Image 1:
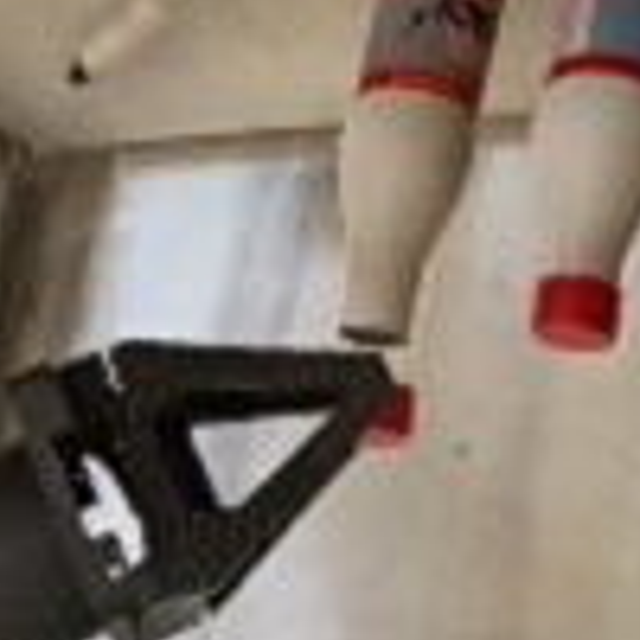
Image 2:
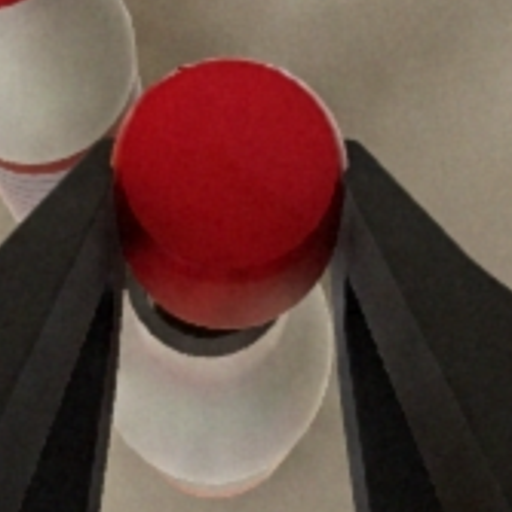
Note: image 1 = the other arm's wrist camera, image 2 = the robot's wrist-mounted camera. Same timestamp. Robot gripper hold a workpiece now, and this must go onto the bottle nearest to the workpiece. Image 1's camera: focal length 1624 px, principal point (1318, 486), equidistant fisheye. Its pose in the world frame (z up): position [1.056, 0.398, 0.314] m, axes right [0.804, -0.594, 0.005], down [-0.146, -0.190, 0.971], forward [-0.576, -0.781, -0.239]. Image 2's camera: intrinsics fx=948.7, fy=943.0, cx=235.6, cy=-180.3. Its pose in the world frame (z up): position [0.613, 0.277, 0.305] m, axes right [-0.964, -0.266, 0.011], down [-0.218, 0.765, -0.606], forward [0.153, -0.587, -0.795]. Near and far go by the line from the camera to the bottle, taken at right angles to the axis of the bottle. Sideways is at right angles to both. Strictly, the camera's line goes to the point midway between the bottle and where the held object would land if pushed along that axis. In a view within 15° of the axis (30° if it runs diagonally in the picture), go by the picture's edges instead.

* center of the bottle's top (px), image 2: (209, 261)
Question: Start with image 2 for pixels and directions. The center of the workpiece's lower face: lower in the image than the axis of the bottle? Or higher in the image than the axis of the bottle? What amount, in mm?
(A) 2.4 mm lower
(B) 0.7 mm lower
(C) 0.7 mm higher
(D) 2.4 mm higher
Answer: D
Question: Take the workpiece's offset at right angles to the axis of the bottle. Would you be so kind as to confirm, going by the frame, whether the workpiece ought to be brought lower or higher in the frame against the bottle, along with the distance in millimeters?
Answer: Lower, 2.4 mm
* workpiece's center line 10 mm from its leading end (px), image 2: (229, 173)
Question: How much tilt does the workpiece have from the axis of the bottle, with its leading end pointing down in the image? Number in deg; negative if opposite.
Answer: 6
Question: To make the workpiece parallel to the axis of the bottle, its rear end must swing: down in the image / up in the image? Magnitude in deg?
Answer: down, 6 degrees
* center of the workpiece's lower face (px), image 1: (373, 389)
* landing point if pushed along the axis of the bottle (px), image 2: (227, 240)
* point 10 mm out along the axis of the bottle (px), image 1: (368, 371)
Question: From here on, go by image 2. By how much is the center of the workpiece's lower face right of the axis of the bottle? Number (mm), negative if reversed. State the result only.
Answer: 2.3
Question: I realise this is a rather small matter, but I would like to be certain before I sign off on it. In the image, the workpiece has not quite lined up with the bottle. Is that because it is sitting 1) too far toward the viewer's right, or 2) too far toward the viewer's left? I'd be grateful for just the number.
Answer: 1
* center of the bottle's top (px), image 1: (373, 337)
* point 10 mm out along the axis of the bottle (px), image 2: (208, 241)
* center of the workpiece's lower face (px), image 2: (228, 209)
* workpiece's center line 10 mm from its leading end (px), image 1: (371, 424)
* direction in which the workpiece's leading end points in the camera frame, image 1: [-0.09, -0.98, 0.17]
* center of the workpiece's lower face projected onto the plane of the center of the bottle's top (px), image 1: (380, 341)
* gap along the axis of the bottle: 14.1 mm
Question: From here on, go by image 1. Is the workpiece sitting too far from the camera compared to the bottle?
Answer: Yes
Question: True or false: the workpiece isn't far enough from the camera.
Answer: False
